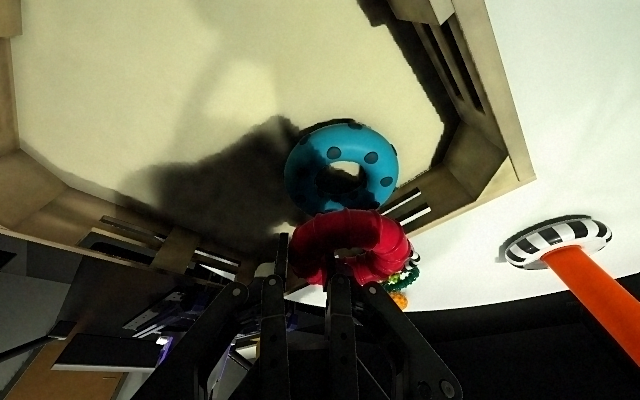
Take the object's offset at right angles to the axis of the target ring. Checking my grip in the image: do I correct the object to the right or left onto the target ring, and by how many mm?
Right, 3.9 mm
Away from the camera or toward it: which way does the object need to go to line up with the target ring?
toward
